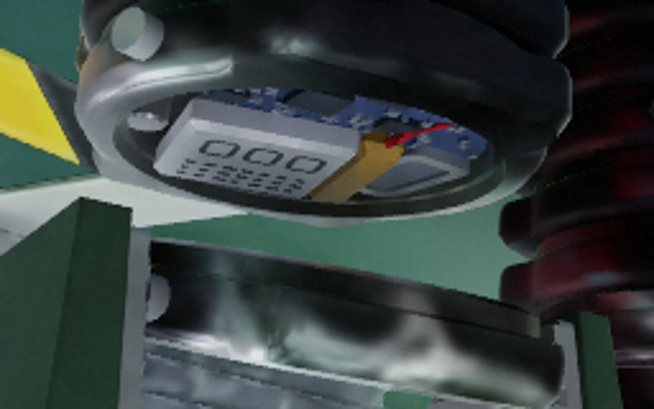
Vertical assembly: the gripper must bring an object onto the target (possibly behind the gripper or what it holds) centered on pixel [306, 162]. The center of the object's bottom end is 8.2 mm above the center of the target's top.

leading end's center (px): (332, 275)
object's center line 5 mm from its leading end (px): (322, 324)
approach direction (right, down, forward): [0.07, -0.92, 0.38]
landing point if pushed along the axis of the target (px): (338, 197)

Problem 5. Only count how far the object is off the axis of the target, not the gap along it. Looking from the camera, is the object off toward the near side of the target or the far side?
Far side

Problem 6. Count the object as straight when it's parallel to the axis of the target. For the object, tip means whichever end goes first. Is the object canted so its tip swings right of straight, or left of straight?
Right

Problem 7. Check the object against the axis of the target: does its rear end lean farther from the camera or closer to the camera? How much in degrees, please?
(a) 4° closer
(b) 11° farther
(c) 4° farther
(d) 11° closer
b

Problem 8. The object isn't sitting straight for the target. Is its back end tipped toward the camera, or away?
Away

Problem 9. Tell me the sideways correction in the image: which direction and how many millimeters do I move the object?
Left, 3.5 mm

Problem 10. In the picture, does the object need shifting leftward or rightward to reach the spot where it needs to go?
It needs shifting leftward.
